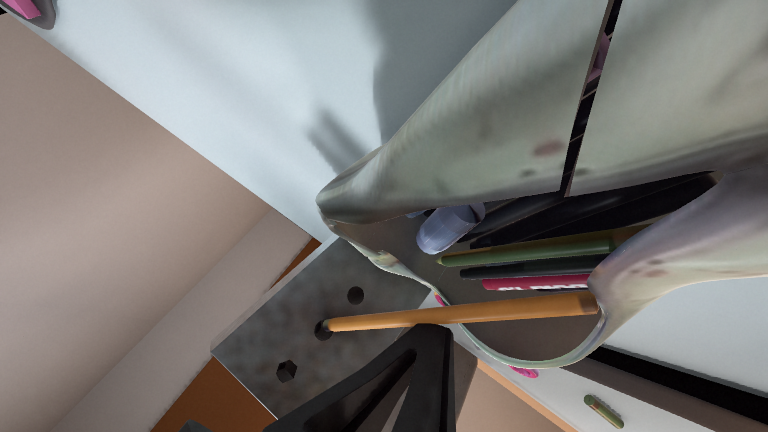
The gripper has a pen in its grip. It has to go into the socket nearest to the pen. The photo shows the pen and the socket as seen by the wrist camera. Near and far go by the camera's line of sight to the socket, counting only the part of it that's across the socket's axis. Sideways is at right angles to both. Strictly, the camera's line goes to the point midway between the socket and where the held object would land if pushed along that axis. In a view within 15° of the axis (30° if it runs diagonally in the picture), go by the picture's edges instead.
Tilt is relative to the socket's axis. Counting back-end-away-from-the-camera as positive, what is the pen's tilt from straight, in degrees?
19 degrees
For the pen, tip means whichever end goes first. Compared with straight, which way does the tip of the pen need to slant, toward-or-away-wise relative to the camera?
Away from the camera
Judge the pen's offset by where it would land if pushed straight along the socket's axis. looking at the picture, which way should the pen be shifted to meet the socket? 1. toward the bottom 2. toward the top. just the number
1
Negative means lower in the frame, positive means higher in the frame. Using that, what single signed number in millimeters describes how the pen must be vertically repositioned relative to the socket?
-2.7 mm
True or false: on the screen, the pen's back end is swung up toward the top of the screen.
True
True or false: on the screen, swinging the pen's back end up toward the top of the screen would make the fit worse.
True
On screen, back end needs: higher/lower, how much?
Lower, 14°
